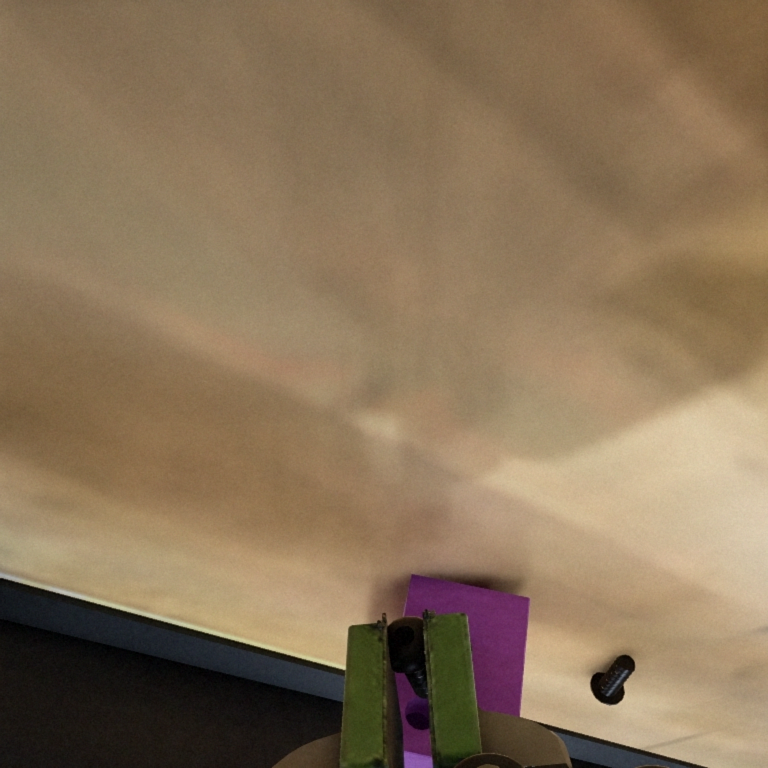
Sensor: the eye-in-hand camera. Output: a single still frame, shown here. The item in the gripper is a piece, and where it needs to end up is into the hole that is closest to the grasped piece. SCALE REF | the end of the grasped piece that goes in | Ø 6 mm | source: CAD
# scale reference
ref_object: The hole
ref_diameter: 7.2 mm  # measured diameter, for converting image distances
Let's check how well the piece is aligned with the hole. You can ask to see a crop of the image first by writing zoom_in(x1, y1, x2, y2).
zoom_in(350, 578, 540, 768)
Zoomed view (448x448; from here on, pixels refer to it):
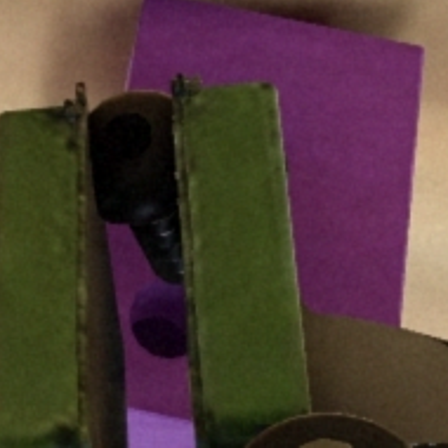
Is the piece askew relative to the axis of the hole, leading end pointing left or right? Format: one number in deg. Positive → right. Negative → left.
20.7
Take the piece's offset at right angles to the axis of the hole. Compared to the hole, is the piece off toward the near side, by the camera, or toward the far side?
Toward the near side, 2.9 mm.
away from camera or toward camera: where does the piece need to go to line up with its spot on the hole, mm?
away from camera, 2.9 mm
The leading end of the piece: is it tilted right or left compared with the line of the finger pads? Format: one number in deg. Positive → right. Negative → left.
9.7
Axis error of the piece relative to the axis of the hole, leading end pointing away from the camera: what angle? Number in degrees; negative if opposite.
-1.4
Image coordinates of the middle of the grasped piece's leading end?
[185, 255]
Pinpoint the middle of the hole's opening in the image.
[167, 318]
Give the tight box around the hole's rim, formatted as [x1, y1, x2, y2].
[129, 278, 206, 358]
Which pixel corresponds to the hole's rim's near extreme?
[155, 356]
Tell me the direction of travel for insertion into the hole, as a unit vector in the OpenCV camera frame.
[-0.07, 0.61, 0.79]
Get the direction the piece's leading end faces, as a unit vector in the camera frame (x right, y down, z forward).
[0.26, 0.69, 0.67]
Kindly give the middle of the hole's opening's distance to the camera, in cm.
19.8 cm
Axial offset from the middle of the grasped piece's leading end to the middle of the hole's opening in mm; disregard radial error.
25.5 mm
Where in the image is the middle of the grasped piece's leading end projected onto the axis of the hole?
[198, 223]
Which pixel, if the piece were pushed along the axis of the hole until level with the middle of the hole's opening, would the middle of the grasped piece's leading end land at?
[155, 347]
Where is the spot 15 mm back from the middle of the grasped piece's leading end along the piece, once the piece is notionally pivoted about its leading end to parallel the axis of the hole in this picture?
[207, 190]
